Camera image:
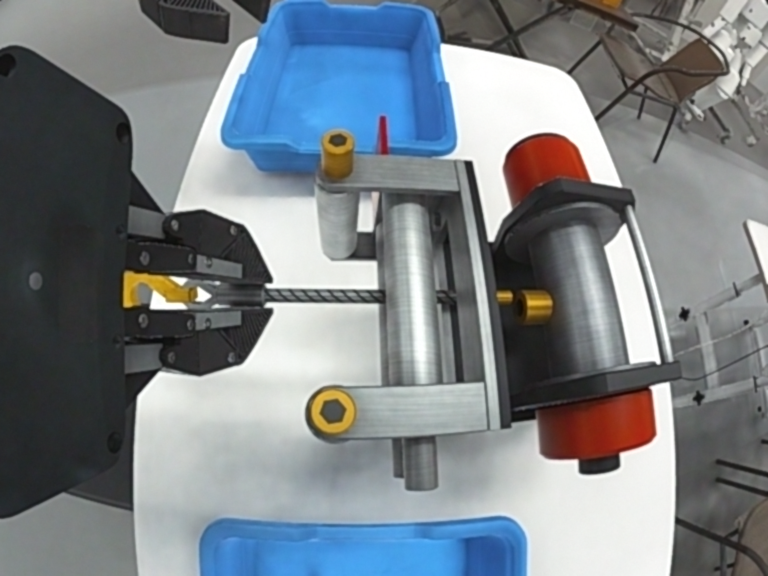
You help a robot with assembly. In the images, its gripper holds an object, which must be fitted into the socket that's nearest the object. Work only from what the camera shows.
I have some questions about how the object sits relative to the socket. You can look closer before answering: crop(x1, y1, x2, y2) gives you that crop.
crop(460, 250, 560, 350)
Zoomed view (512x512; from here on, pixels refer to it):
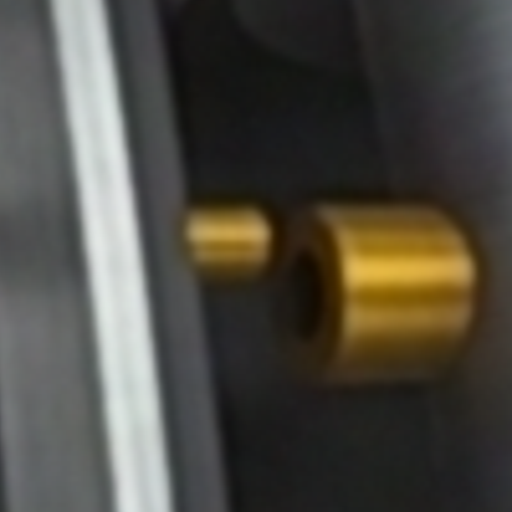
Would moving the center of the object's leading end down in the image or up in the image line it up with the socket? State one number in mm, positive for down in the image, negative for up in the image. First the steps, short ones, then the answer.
Leading end at (257, 243), socket at (306, 295)
Gap along the axis ≈ 4.2 mm
Pushed straight in, it lands at (290, 243)
Its miss has a component of 51.9 px up in the image
Scale that way ≈ 8.69 px/mm
Offset = 51.9 / 8.69 = 6.0 mm
Answer: +6.0
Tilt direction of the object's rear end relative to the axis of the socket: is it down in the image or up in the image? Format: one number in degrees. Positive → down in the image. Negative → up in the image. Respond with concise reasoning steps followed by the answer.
Leading end at (257, 243)
10 mm back along its center line: (179, 243)
If it were straight, that would be at (179, 243)
The difference has a component of 0.6 px up in the image
At about 8.79 px/mm, that's 0.6 / 8.79 = 0.1 mm
Its rear end leans asin(0.1 / 10) = 1° that way, so its leading end points down in the image
Answer: -1
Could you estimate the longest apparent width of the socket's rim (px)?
82
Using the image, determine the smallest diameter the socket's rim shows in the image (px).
36
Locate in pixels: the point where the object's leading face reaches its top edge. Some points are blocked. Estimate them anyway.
(257, 209)
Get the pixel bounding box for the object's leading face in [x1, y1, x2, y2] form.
[243, 208, 272, 278]
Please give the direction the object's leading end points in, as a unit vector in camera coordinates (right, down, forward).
[0.99, 0.01, 0.10]
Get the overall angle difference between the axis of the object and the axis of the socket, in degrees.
1
